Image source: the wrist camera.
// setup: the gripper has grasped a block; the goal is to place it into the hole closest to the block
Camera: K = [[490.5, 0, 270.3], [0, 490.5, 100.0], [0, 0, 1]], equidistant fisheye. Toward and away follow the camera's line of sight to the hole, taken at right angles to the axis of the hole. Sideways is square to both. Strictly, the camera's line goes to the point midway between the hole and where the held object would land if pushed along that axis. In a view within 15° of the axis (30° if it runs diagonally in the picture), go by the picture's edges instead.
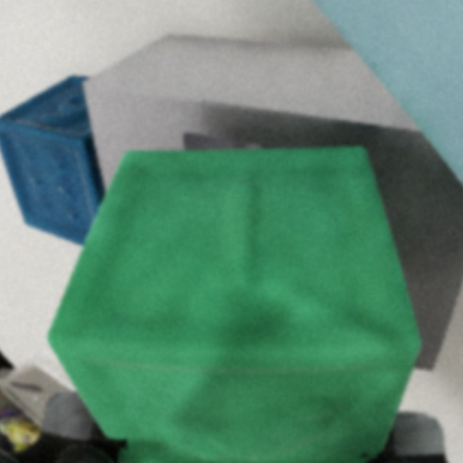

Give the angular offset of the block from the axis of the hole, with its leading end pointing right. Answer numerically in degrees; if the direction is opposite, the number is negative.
-20
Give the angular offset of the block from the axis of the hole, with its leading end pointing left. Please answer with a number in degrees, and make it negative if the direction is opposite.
20
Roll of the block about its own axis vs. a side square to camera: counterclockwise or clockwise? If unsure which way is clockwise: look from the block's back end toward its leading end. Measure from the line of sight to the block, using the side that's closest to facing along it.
Counterclockwise
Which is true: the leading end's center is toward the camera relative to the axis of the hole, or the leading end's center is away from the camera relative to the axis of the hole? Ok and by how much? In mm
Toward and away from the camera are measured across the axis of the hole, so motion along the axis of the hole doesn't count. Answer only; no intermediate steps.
13 mm toward
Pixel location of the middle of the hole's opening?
(273, 225)
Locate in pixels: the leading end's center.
(249, 236)
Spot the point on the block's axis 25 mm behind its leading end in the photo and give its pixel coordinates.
(245, 314)
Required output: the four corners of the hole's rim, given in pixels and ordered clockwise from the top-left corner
(182, 131), (371, 163), (356, 306), (201, 267)
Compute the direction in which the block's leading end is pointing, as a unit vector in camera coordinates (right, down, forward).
[0.00, -0.45, 0.89]
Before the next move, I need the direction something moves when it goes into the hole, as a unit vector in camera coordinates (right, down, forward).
[0.36, -0.40, 0.84]
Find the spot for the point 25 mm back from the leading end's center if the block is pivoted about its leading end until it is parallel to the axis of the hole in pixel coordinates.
(203, 306)
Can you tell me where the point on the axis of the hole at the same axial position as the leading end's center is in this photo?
(244, 271)
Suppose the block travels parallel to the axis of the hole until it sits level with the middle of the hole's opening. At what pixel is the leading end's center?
(278, 191)
